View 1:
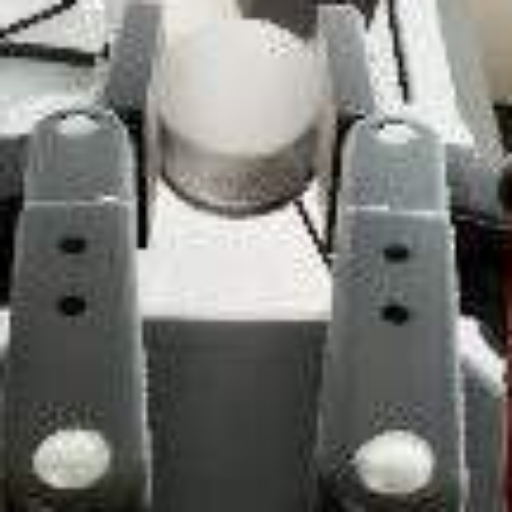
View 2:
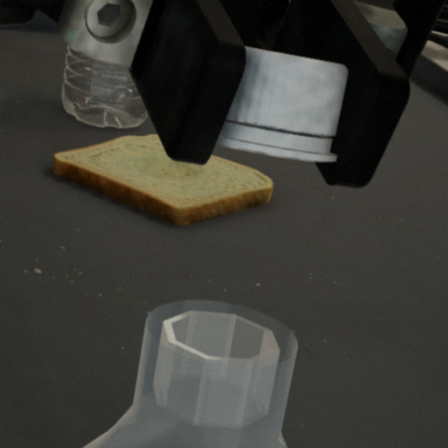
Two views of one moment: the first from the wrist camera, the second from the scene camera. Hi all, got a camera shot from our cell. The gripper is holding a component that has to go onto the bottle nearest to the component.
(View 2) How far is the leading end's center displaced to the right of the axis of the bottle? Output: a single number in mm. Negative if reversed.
0
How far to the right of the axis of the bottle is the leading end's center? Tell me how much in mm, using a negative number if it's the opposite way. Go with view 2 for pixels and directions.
0
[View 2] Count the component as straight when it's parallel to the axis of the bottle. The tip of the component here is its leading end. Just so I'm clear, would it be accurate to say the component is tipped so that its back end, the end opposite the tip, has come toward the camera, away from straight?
No
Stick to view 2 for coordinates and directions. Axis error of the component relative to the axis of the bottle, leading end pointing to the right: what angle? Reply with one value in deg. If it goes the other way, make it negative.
-1
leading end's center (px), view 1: (237,145)
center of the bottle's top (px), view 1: (210,287)
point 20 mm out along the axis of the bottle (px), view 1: (224,212)
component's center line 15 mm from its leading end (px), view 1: (239,88)
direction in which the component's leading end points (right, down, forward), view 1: [-0.06, 0.52, 0.85]
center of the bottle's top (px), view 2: (221,335)
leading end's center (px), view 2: (255,148)
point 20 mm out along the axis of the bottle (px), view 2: (239,232)
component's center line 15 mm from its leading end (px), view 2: (272,60)
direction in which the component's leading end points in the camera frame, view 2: [-0.18, 0.97, 0.16]
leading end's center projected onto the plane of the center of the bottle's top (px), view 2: (222,336)
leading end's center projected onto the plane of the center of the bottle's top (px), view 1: (209,286)
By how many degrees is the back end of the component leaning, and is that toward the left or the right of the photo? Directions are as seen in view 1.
5°, toward the left.
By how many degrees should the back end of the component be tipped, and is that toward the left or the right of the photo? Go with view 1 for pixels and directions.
5°, toward the right.
